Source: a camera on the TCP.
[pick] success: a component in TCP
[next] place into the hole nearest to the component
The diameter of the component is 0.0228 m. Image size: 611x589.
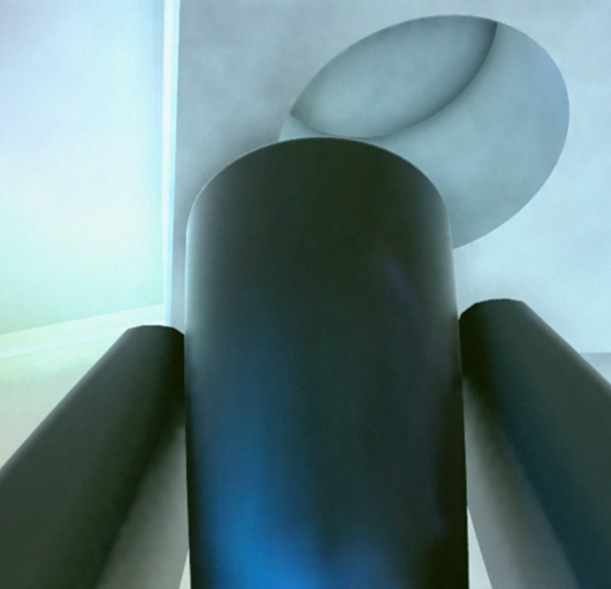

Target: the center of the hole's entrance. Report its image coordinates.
(422, 153)

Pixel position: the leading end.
(317, 237)

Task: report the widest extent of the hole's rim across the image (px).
305 px

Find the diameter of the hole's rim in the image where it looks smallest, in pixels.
230 px

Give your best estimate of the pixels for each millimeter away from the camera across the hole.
8.4

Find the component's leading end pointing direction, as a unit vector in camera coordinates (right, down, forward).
[0.00, -0.75, 0.66]

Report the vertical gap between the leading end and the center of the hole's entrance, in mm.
7.2 mm

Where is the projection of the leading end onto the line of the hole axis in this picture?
(442, 203)

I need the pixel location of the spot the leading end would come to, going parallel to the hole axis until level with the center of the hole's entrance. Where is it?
(306, 185)

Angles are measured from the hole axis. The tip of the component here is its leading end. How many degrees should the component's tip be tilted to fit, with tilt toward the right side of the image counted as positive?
-7°
